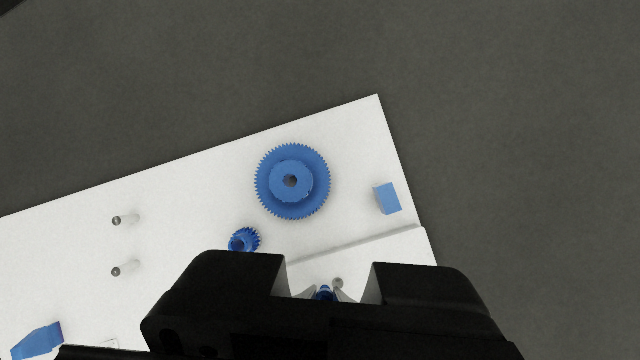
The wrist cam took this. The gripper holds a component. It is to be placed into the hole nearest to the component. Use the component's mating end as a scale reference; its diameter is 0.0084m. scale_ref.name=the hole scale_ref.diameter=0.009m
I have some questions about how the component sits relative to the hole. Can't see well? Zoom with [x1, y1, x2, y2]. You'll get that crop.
[250, 240, 350, 340]
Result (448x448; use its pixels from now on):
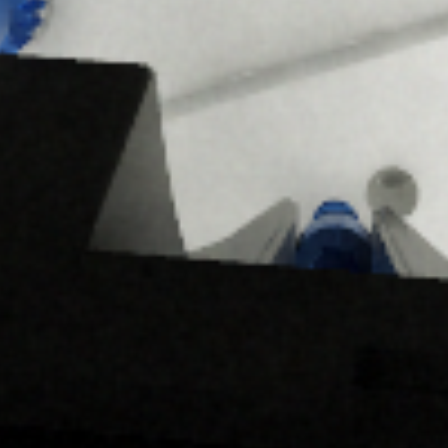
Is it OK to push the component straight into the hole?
No. Tilt the component's rear end 11.8 degrees to the far side, pivoting on its leading end. Shift the component 9 mm right and 4 mm to the near side. Then push it straight in.
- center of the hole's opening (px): (392, 194)
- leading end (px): (335, 224)
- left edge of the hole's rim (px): (365, 193)
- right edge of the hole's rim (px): (418, 195)
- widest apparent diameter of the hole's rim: 54 px
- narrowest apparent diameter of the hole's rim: 52 px
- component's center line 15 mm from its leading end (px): (333, 247)
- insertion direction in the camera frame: [0.06, 0.03, 1.00]
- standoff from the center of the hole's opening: 3 mm
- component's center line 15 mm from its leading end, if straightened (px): (332, 268)
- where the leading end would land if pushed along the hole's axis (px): (336, 217)
